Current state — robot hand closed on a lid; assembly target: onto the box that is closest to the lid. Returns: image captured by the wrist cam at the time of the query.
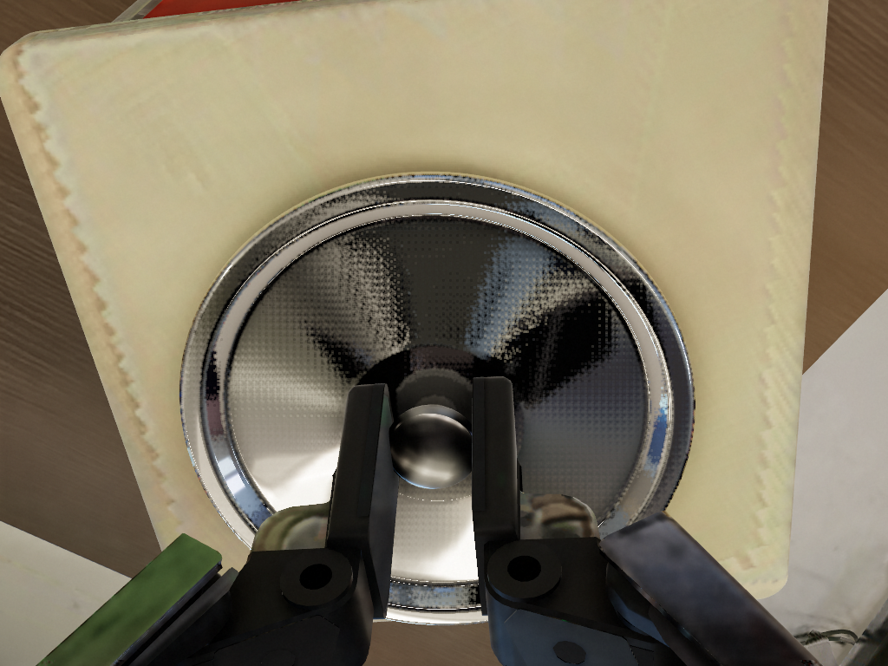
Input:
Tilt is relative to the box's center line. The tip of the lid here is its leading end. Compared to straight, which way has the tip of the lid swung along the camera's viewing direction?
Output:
Away from the camera

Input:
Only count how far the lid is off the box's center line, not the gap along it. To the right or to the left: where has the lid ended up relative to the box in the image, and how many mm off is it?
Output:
To the left, 0.9 mm

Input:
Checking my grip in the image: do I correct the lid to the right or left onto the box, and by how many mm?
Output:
Right, 0.9 mm

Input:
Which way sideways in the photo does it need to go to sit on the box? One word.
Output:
right
